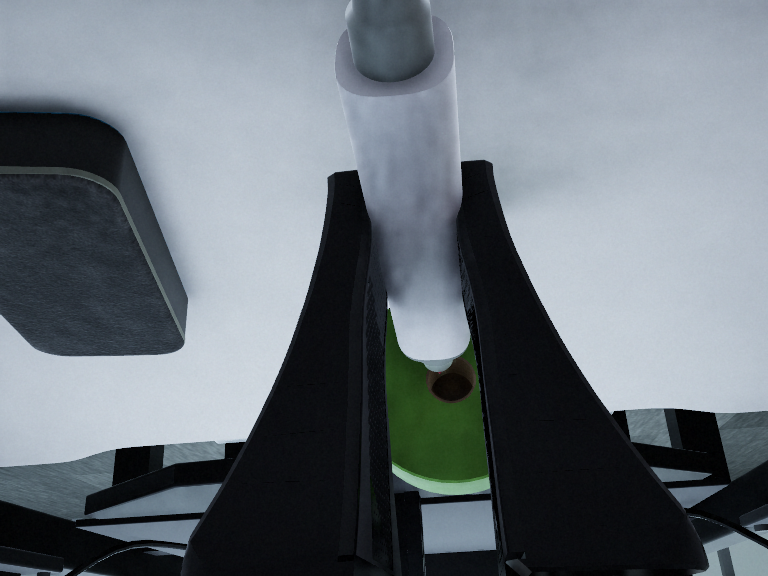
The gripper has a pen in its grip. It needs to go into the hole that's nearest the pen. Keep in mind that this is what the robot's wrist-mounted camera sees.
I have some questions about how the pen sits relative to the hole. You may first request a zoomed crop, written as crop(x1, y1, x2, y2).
crop(380, 320, 500, 440)
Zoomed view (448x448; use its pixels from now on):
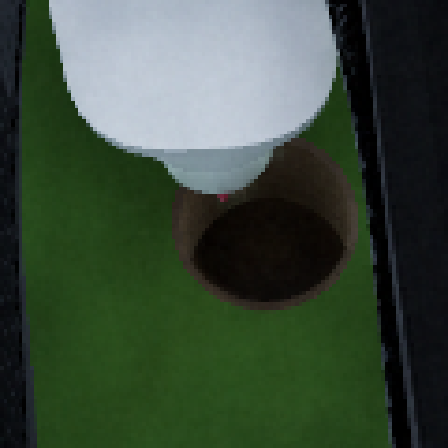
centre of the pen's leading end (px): (224, 196)
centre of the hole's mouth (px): (265, 220)
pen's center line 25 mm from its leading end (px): (197, 15)
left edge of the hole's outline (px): (180, 229)
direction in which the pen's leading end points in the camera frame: [0.12, 0.52, 0.84]
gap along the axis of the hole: 1.5 mm
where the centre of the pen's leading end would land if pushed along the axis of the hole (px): (225, 203)
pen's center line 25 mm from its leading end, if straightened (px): (205, 62)
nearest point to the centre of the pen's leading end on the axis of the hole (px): (264, 212)
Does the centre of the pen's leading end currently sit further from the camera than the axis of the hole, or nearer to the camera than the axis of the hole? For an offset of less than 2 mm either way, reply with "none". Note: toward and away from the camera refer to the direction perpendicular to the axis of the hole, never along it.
none
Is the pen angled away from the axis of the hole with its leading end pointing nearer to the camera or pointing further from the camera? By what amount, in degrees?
nearer, 7°
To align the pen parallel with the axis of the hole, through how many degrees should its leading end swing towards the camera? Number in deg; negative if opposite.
-7
